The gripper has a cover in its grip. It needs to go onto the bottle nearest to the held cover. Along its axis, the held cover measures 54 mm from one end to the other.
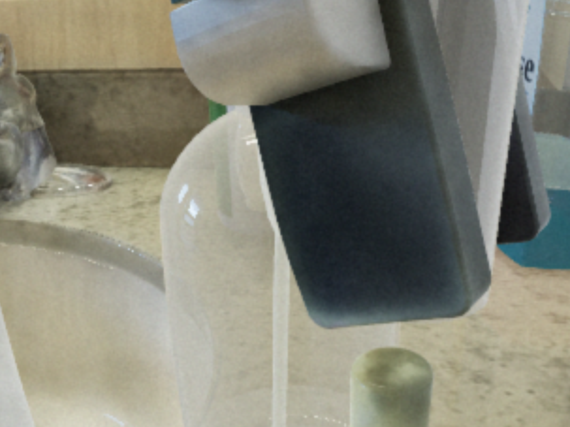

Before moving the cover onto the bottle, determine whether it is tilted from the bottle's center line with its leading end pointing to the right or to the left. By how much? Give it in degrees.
0°
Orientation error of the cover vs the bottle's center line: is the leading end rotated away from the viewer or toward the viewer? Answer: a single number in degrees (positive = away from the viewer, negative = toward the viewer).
-4
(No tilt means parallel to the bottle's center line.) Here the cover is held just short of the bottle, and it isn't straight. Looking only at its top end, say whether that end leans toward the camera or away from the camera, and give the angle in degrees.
Away from the camera, 4°
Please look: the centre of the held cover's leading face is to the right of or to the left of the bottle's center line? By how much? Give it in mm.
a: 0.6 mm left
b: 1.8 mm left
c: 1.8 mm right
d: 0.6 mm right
c
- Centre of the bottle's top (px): (392, 366)
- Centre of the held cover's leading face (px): (410, 286)
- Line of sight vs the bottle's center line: 55°
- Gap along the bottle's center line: 13.3 mm
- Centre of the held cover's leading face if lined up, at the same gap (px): (397, 283)
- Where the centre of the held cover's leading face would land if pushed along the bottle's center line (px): (405, 369)
